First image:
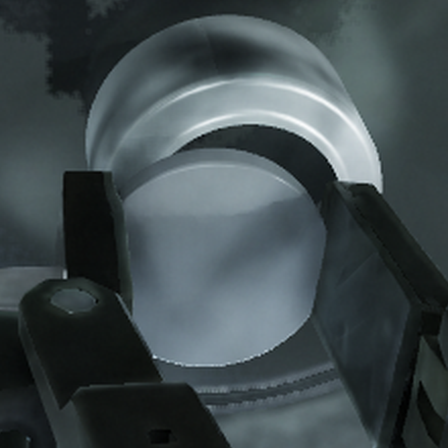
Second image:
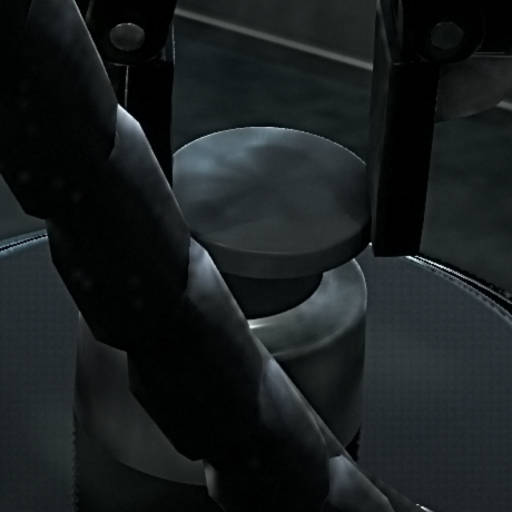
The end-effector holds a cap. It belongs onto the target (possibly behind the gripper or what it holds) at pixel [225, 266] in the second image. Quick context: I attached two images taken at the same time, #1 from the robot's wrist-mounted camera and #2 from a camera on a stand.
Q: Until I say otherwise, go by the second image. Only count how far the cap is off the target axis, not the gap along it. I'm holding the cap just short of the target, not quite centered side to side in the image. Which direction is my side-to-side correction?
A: Leftward.

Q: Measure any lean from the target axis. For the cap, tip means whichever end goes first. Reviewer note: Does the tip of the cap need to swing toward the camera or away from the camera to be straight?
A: The tip needs to swing 3.6° toward the camera.

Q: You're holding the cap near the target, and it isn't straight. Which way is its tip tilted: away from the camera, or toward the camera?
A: away

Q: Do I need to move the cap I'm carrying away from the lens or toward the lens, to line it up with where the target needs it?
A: I need to move it toward the lens.

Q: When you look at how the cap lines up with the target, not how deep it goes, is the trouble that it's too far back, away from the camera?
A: Yes
